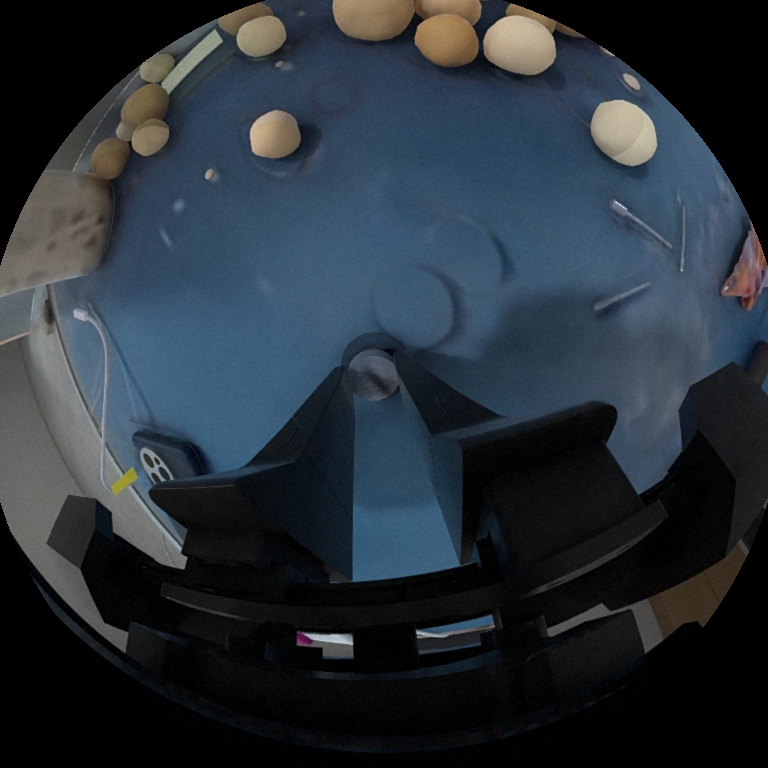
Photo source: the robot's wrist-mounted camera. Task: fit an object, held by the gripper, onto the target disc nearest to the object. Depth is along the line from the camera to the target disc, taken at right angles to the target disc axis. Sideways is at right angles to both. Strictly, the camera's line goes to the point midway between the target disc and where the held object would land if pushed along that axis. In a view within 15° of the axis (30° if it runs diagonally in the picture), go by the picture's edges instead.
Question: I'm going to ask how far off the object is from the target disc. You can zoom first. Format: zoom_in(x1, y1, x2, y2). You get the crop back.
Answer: zoom_in(310, 310, 440, 440)
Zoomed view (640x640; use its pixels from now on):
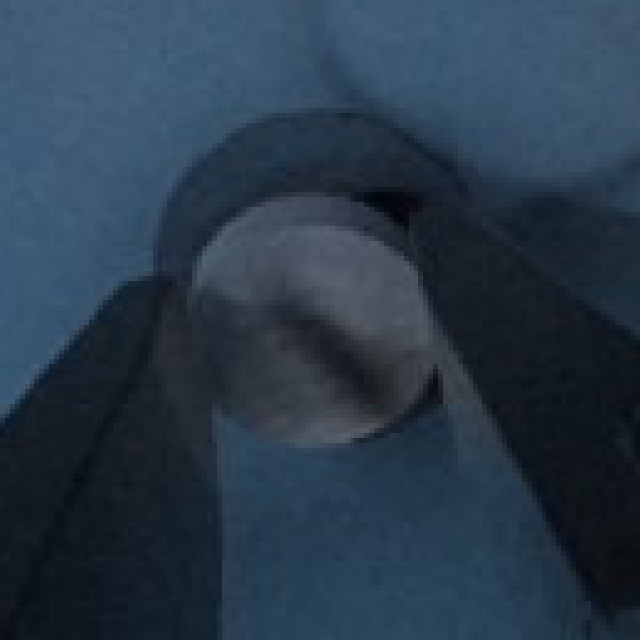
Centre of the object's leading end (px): (311, 305)
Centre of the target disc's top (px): (319, 284)
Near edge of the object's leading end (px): (373, 207)
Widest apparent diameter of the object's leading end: 243 px
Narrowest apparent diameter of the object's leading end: 213 px
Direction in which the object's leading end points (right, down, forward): [-0.06, -0.52, 0.85]
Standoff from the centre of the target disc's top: 6 mm
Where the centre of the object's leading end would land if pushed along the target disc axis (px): (323, 284)
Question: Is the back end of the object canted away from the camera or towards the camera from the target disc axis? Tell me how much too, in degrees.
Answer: Away, 3°
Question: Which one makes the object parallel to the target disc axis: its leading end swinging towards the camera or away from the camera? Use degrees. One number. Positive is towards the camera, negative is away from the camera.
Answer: -3
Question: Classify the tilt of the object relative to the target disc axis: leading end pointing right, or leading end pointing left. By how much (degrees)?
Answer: Left, 16°
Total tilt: 16°
